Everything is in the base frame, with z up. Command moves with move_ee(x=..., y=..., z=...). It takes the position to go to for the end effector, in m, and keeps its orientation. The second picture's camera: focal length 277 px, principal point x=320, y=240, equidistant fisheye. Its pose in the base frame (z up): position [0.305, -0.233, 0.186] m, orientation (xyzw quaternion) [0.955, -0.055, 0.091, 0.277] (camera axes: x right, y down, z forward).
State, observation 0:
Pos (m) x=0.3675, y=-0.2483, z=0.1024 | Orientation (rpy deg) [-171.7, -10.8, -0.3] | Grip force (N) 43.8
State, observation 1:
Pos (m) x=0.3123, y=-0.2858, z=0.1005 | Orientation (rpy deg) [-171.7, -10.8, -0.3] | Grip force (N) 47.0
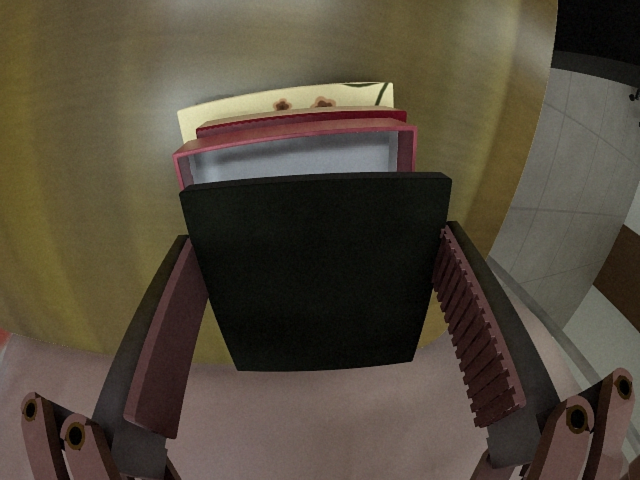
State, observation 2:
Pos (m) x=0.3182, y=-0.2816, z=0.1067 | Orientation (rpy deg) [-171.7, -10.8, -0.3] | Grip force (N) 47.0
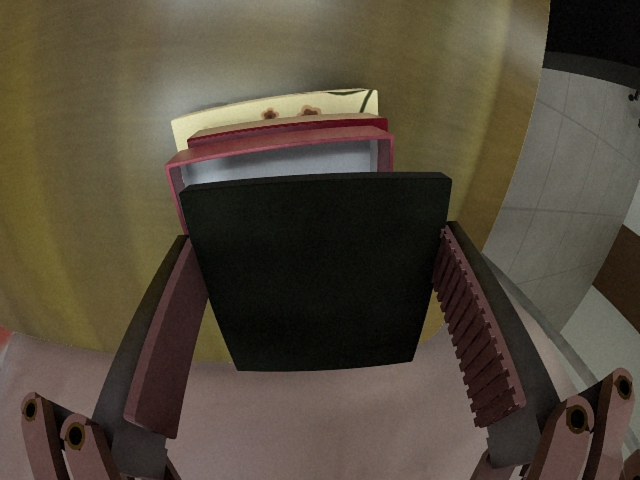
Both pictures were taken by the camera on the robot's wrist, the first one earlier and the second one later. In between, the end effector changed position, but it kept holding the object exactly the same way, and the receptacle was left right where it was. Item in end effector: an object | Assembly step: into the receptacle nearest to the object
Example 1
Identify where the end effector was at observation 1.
x=0.3123, y=-0.2858, z=0.1005
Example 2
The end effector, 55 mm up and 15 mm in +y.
move_ee(x=0.3182, y=-0.2666, z=0.1617)
